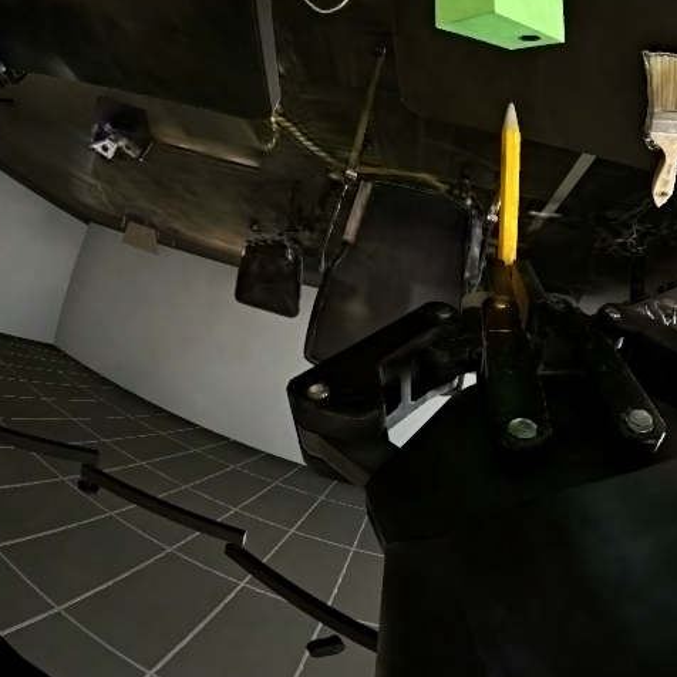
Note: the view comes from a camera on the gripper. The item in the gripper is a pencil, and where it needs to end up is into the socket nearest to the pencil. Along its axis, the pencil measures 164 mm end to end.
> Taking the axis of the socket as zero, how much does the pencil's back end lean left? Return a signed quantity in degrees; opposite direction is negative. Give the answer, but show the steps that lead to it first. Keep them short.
Leading end at (511, 97)
50 mm back along its center line: (508, 217)
If it were straight, that would be at (509, 216)
The difference has a component of 0.5 px left
At about 2.37 px/mm, that's 0.5 / 2.37 = 0.2 mm
Its back end leans asin(0.2 / 50) = 0° that way
Answer: 0
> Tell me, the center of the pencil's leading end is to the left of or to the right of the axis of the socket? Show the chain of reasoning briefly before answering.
Leading end at (511, 97), socket at (529, 38)
Gap along the axis ≈ 26.1 mm
Pushed straight in, it lands at (510, 37)
Its miss has a component of 19.1 px left
Scale that way ≈ 2.38 px/mm
Offset = 19.1 / 2.38 = 8.0 mm
Answer: left
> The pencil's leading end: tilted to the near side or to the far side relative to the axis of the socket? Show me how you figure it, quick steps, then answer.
If it were straight, the pencil would be seen about 83° from end-on
It's seen about 78° from end-on
Its back end leans 83 - 78 = 5° to the near side, so its leading end points to the far side
Answer: far side
